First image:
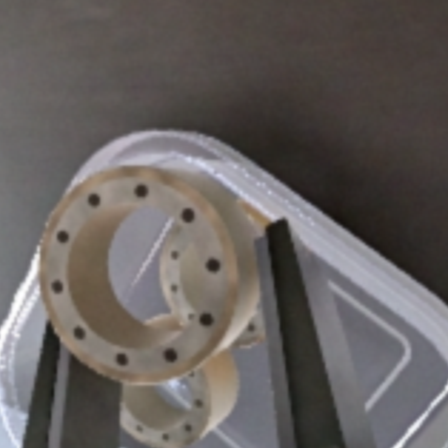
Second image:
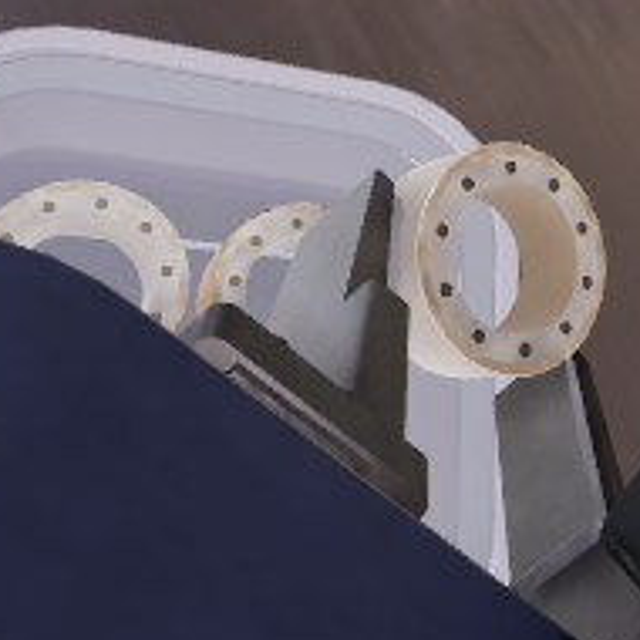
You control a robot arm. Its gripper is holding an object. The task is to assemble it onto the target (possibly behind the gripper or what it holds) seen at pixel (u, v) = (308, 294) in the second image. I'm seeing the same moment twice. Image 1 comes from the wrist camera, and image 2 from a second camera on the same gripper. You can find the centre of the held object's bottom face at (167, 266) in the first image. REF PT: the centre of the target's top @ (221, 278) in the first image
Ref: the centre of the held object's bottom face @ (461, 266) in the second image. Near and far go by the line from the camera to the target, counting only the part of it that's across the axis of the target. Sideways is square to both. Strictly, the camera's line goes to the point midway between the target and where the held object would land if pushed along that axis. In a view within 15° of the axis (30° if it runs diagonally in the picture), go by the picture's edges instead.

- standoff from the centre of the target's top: 45 mm
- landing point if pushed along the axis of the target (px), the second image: (383, 307)
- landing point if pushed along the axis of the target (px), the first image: (256, 233)
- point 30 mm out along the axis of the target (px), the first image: (163, 304)
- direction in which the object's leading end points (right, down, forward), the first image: [0.32, 0.09, 0.94]
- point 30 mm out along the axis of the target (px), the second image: (350, 265)
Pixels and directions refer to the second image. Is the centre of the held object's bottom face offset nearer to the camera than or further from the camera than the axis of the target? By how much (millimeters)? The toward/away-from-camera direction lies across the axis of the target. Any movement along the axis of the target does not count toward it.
13 mm further
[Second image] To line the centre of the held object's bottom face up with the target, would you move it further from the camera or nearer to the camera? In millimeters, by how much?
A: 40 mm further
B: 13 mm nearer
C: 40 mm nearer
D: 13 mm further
B
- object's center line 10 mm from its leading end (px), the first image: (148, 272)
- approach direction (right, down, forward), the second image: [-0.46, 0.28, 0.84]
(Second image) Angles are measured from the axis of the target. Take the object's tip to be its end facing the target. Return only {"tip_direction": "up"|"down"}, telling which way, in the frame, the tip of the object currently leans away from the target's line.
{"tip_direction": "up"}
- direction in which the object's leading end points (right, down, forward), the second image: [-0.61, 0.16, 0.78]
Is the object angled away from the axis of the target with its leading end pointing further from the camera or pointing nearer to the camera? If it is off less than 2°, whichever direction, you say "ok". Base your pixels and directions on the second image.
nearer
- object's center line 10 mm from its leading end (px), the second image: (492, 261)
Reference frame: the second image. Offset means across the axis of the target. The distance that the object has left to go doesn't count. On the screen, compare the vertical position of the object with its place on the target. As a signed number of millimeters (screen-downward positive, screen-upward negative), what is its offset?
+11 mm
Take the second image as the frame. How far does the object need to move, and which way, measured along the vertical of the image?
11 mm toward the top
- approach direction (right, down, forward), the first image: [0.48, -0.01, 0.88]
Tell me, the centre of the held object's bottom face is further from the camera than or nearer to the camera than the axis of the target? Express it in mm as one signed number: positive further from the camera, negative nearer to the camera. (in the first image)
-15
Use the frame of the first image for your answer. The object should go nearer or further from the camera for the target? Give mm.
Further, 15 mm.
